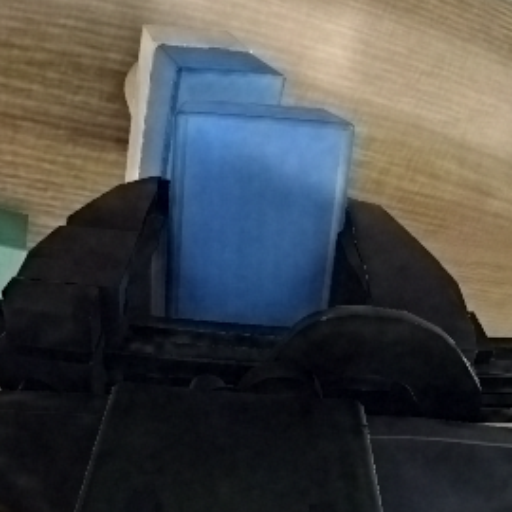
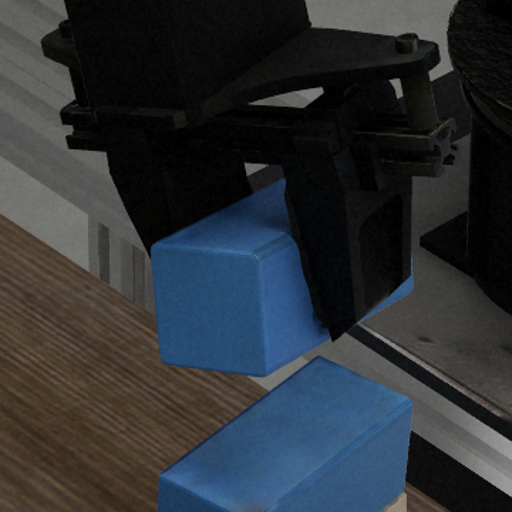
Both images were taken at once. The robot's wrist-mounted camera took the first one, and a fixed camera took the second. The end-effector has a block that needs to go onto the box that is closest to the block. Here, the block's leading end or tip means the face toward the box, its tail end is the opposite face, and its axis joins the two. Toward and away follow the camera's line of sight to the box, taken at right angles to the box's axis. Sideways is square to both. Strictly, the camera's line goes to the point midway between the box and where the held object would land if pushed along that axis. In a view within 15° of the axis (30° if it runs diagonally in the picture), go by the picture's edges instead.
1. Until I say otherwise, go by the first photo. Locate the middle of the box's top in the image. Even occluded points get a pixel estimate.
[214, 179]
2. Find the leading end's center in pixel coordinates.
[245, 239]
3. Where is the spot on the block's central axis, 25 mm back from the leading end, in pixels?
[245, 283]
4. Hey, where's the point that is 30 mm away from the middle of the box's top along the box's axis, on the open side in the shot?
[244, 235]
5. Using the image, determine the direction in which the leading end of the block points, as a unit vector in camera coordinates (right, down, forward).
[0.04, -0.28, 0.96]
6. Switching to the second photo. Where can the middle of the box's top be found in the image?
[288, 434]
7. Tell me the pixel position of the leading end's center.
[289, 329]
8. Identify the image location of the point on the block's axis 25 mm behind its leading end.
[278, 224]
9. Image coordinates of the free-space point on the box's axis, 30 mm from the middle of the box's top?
[291, 332]
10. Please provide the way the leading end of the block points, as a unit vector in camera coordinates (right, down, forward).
[0.11, 0.95, 0.29]
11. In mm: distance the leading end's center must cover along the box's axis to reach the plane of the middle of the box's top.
31.2 mm
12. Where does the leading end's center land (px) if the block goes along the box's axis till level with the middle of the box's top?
[287, 435]
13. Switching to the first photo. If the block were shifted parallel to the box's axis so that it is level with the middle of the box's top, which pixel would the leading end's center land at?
[213, 181]
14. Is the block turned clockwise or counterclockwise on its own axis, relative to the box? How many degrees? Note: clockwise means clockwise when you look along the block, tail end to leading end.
Counterclockwise, 5°
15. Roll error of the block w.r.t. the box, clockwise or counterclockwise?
Counterclockwise
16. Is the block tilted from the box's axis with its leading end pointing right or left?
Right
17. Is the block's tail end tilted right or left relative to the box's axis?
Left
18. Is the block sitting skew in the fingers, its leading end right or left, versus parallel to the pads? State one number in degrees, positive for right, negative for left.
-1
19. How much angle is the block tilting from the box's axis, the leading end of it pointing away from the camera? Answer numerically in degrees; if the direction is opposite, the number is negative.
18
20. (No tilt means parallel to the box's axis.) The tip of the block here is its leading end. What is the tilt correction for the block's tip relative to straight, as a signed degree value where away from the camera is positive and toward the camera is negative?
-18°
